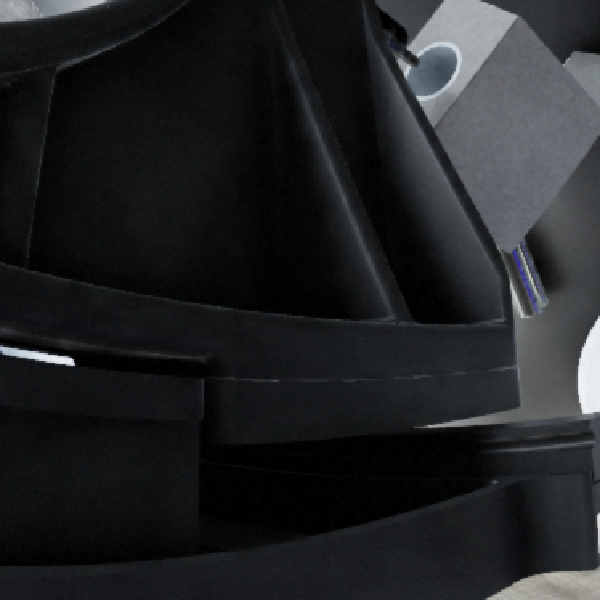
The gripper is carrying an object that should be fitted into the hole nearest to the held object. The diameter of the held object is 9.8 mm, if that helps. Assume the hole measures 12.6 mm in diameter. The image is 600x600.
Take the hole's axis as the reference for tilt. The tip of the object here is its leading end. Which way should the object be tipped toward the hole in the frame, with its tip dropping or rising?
dropping
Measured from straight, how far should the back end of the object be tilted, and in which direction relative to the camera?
4°, away from the camera
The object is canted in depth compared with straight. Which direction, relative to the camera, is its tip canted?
Away from the camera
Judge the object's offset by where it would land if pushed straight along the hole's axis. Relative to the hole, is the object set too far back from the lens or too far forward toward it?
Too far forward toward the lens, 4.0 mm.
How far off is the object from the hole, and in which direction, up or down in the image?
1.0 mm down
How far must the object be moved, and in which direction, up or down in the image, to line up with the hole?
1.0 mm up
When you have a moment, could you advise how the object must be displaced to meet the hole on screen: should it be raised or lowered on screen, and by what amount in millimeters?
Raised, 1.0 mm
